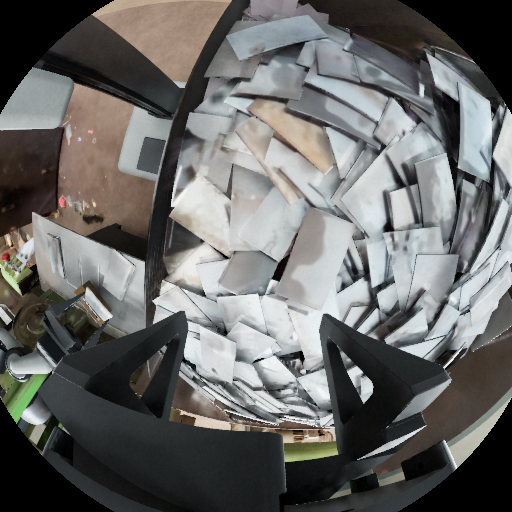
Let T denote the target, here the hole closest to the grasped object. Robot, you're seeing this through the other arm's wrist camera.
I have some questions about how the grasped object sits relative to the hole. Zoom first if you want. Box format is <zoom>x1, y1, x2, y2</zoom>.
<zoom>50, 250, 150, 350</zoom>
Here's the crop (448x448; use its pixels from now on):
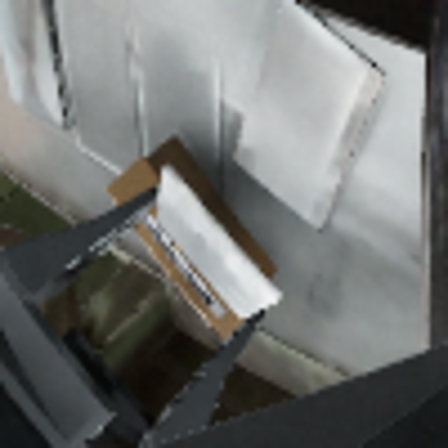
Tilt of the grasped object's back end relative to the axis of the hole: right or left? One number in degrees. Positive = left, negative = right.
1
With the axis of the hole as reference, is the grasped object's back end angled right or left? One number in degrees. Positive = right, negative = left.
-1
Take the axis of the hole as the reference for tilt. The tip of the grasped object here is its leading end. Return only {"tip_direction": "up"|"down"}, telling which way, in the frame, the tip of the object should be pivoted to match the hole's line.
{"tip_direction": "up"}
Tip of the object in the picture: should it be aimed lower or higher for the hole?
higher
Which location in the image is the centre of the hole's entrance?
[176, 259]
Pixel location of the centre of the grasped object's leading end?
[200, 268]
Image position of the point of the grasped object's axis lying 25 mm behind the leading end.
[203, 261]
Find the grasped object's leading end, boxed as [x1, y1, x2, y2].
[155, 215, 246, 319]
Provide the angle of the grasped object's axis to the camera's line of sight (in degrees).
7
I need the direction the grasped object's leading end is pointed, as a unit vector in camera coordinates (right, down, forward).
[-0.74, 0.33, 0.58]
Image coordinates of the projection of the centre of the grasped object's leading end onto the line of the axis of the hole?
[180, 260]
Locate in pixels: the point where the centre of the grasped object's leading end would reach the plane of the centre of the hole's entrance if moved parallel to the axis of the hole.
[194, 266]
